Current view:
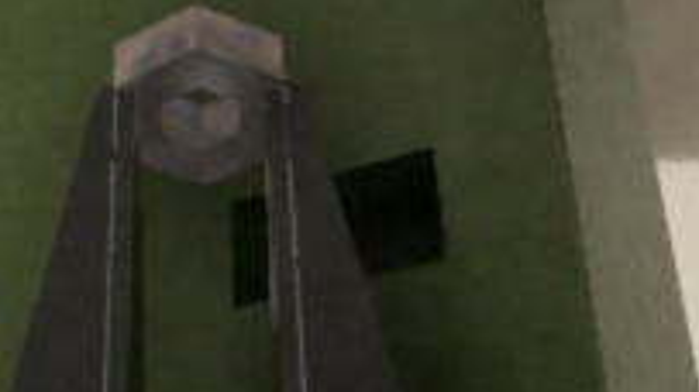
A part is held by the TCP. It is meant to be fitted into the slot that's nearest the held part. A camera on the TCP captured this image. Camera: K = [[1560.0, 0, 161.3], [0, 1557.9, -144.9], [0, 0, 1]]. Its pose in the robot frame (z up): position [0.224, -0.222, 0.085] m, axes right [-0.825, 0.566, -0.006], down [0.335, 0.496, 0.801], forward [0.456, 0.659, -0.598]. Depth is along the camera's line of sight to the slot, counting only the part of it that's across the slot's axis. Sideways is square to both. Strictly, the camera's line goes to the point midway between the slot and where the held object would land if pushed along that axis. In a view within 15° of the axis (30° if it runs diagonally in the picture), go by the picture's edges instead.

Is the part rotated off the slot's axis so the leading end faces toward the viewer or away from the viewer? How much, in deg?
11° toward
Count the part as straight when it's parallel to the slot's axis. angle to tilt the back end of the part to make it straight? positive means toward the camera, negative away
+11°
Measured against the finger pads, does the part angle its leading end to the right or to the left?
Right
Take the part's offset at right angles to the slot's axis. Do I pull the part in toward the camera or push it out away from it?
Pull it in toward the camera, 3 mm.
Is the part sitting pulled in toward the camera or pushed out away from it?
Pushed out away from the camera, 3 mm.
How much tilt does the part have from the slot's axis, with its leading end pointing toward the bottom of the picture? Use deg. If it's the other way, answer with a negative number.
10
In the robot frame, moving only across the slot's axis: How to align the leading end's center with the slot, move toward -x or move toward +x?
-x
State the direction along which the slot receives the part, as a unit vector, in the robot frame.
[0.00, 1.00, 0.00]
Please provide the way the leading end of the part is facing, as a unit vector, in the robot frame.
[-0.02, 0.97, 0.25]
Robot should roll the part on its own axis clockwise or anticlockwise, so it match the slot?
clockwise
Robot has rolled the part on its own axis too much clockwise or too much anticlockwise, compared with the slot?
anticlockwise
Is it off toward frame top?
Yes
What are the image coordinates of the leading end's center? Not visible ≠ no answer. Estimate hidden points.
[244, 144]
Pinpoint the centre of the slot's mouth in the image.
[332, 228]
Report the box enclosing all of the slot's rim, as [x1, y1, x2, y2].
[230, 146, 445, 309]
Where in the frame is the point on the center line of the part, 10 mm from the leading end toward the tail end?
[160, 53]
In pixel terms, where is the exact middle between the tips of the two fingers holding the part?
[201, 70]
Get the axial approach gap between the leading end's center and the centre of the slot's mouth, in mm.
10
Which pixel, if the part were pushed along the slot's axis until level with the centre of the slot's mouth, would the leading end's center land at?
[317, 196]
